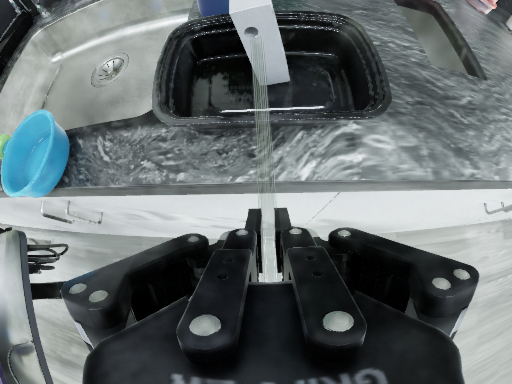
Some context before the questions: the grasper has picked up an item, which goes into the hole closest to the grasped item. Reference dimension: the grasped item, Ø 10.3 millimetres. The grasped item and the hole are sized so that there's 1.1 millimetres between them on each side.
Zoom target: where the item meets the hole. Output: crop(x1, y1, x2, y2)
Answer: crop(210, 0, 310, 100)
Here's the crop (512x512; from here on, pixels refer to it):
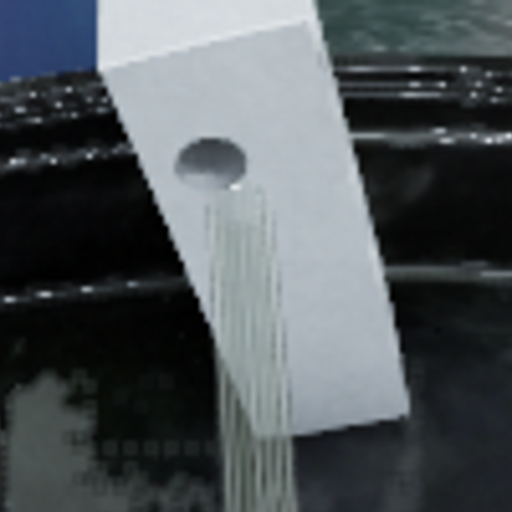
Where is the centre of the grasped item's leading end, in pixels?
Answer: [239, 202]
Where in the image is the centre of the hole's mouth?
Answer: [211, 165]
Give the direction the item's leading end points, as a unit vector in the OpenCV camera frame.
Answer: [-0.04, -0.96, 0.28]
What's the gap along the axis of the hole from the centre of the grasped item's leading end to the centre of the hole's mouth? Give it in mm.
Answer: 14 mm
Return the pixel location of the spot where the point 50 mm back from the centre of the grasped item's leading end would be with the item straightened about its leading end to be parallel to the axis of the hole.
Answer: [259, 424]
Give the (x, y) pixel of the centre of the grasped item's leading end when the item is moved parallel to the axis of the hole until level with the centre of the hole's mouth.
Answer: [234, 155]
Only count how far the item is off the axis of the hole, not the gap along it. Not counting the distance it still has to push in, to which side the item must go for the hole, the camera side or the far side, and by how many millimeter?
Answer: To the far side, 2 mm.
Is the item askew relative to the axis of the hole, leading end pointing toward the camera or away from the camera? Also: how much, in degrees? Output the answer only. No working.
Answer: away, 1 degree
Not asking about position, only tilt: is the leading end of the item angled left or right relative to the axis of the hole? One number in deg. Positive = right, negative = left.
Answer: 1
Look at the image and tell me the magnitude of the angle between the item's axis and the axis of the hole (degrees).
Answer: 1 degree
